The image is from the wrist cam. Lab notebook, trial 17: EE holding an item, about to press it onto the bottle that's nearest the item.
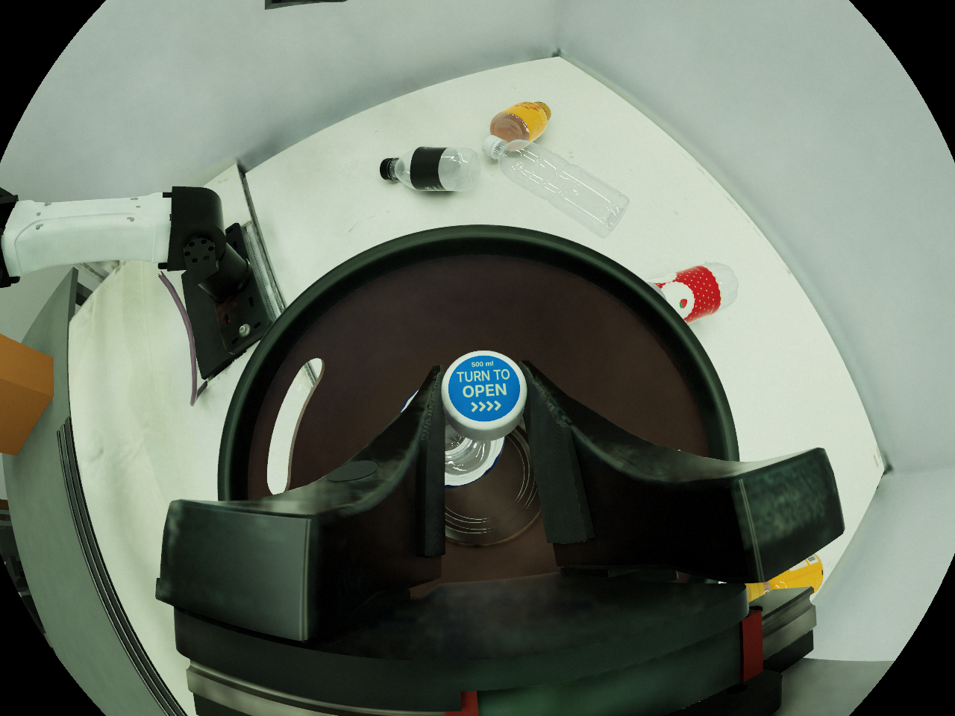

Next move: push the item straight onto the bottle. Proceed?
Not yet. Swing the item's top 11° down in the image, pivoting on its lower end. Shift the item 16.9 mm left and 7.6 mm down in the image. Then guide it straight on.
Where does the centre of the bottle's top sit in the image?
(442,425)
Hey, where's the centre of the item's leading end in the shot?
(483,402)
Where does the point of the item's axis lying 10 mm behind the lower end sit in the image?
(484,392)
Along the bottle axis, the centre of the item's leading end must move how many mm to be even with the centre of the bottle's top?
Unclear when looking along the axis: roughly 6 to 22 mm. A side view would help.
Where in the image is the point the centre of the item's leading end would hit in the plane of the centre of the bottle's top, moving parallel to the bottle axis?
(482,408)
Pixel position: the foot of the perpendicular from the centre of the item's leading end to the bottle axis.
(439,421)
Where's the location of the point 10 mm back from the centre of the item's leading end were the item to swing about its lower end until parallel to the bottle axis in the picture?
(484,397)
